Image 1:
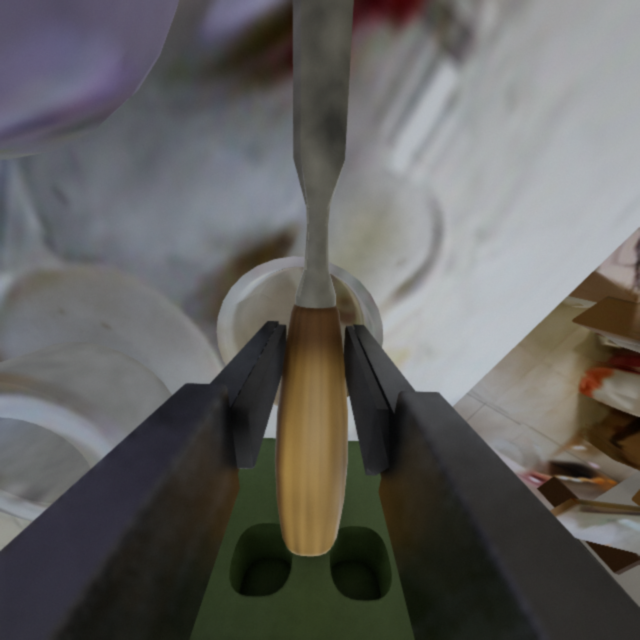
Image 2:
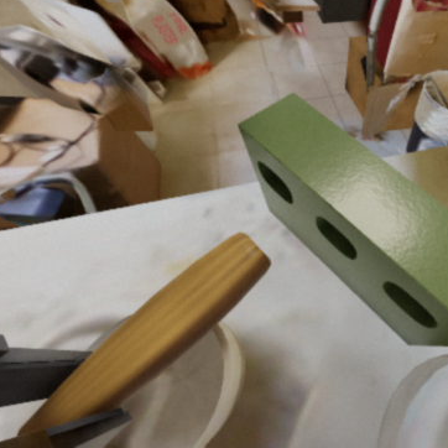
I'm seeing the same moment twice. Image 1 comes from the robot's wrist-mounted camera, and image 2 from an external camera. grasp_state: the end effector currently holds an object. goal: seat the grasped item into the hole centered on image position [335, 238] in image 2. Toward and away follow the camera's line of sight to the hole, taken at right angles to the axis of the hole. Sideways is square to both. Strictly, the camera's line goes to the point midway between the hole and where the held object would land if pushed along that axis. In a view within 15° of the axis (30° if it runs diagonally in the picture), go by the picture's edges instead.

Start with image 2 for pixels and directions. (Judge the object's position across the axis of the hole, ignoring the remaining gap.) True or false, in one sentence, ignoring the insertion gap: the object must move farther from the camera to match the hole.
False, it must not move farther from the camera.

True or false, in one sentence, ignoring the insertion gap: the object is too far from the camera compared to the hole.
True, it is too far from the camera.

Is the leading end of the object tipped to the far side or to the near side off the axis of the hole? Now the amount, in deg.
4 degrees to the near side

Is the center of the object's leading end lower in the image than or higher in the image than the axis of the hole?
higher
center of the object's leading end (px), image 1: [309, 529]
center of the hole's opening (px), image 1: [262, 555]
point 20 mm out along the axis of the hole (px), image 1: [260, 532]
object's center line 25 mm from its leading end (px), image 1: [310, 487]
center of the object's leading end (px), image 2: [258, 246]
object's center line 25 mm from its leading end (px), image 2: [216, 283]
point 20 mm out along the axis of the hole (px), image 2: [309, 263]
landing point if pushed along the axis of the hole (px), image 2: [304, 207]
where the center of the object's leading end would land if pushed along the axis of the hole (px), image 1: [309, 568]
